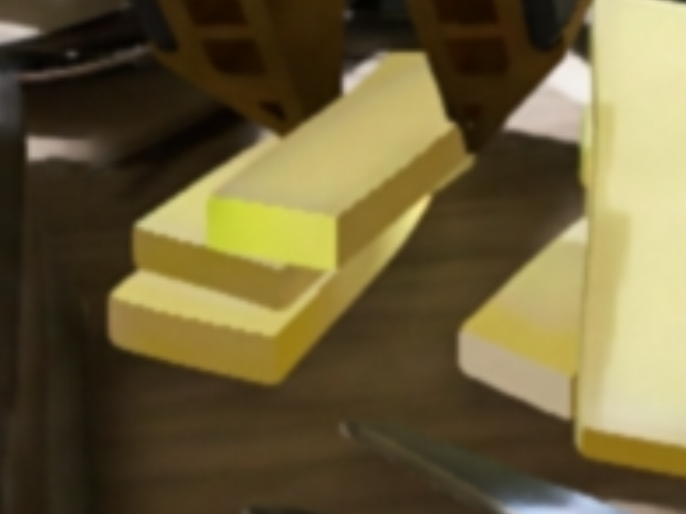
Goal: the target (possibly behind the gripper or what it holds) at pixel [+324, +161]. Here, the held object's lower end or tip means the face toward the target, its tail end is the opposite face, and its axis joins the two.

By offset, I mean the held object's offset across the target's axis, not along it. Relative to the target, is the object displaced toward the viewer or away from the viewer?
Toward the viewer
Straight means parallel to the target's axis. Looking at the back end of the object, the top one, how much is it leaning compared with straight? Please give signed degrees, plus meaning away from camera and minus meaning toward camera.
+8°
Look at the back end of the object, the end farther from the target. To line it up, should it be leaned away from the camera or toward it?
Toward it
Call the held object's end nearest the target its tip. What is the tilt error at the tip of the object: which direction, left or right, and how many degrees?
Right, 6°
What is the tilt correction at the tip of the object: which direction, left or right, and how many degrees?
Left, 6°
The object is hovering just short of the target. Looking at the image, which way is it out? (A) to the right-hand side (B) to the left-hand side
A
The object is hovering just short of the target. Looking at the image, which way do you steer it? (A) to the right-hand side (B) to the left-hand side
B
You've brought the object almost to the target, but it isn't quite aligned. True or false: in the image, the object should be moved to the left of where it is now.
True
